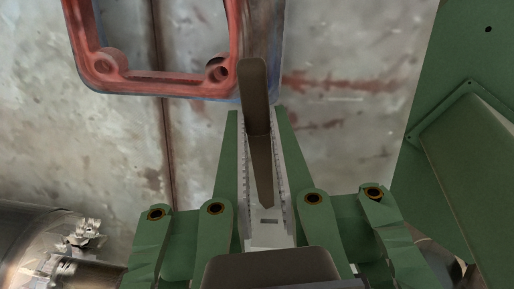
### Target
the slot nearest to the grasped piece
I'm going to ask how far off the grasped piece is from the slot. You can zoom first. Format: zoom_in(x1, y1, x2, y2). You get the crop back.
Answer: zoom_in(210, 150, 310, 250)
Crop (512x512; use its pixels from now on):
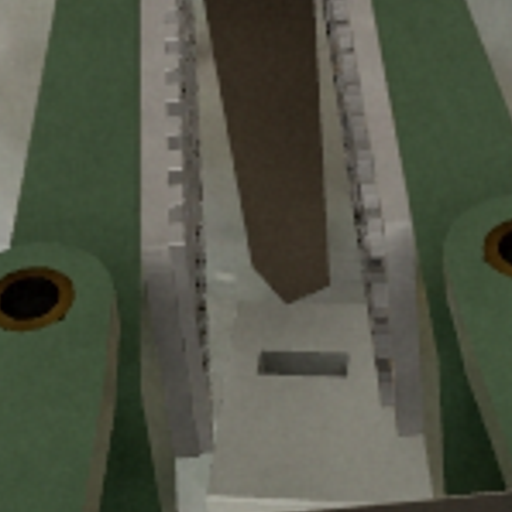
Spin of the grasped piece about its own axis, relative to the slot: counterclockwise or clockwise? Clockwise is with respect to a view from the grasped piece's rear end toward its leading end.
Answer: counterclockwise
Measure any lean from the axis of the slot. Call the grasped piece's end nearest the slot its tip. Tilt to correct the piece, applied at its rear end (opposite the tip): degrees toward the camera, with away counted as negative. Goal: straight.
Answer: -5°
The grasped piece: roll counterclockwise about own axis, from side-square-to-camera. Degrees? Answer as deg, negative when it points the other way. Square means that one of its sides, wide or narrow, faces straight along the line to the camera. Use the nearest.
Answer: -2
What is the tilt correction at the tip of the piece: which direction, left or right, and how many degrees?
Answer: Right, 2°
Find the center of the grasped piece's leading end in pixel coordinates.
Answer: (292, 300)
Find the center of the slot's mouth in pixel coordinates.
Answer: (303, 363)
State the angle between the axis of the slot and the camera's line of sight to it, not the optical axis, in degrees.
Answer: 36°
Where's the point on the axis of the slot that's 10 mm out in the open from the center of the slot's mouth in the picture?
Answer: (295, 321)
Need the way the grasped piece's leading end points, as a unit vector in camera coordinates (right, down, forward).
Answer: [0.08, 0.68, 0.73]
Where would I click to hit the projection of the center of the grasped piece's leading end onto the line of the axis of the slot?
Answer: (292, 302)
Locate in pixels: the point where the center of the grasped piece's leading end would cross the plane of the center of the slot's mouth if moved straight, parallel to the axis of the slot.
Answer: (303, 361)
